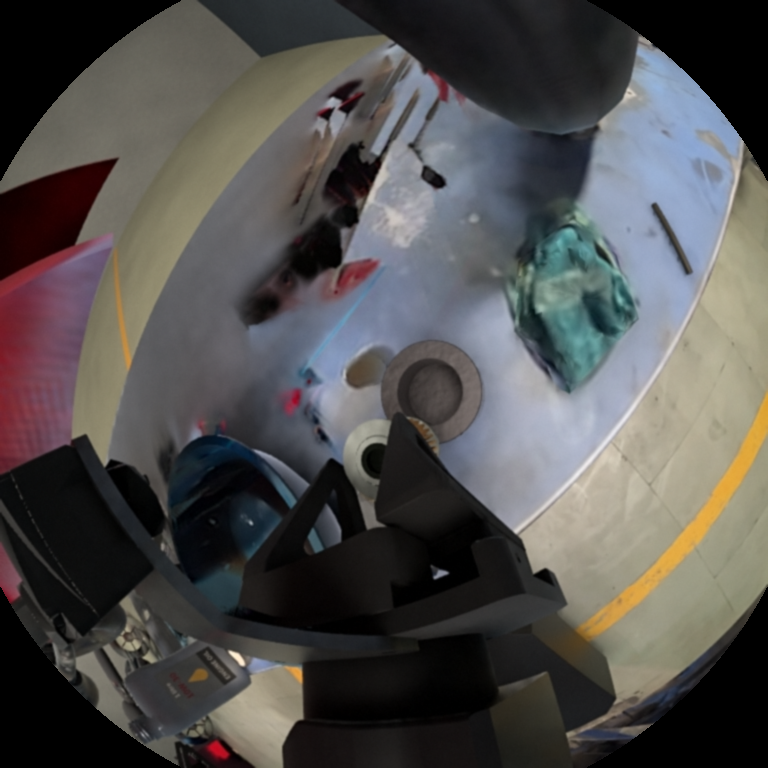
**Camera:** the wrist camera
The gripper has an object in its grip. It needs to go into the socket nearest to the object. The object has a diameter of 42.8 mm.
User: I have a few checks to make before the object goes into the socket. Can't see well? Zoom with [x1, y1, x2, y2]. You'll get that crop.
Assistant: [240, 260, 560, 580]
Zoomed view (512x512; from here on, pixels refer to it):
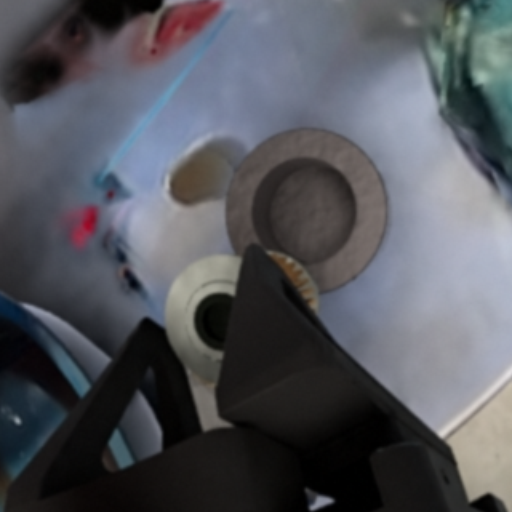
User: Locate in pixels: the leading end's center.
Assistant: [268, 303]
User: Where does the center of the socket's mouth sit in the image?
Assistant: [302, 211]
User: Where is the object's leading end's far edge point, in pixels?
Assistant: [220, 306]
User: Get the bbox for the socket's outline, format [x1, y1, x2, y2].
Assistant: [251, 157, 356, 265]
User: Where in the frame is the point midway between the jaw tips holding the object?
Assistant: [207, 293]
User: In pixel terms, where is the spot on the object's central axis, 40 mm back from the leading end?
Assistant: [232, 317]
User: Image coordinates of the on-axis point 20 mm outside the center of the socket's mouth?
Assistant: [289, 207]
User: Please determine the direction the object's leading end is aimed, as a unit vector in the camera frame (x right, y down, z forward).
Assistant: [0.38, 0.08, 0.92]
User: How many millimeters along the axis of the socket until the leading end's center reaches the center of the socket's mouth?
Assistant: Unclear when looking along the axis: probably 0 to 10 mm. A look from the side would settle it.
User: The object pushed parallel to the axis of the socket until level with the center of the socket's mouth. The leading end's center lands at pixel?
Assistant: [270, 302]
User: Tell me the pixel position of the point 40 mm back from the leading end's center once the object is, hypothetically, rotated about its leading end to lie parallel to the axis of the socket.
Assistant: [230, 317]
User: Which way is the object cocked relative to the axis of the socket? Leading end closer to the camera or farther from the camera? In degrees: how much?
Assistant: Farther, 1 degree
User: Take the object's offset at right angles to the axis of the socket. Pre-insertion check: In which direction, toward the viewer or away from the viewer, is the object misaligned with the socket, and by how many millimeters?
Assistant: Away from the viewer, 18.2 mm
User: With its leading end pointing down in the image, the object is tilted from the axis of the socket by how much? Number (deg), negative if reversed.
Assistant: 0
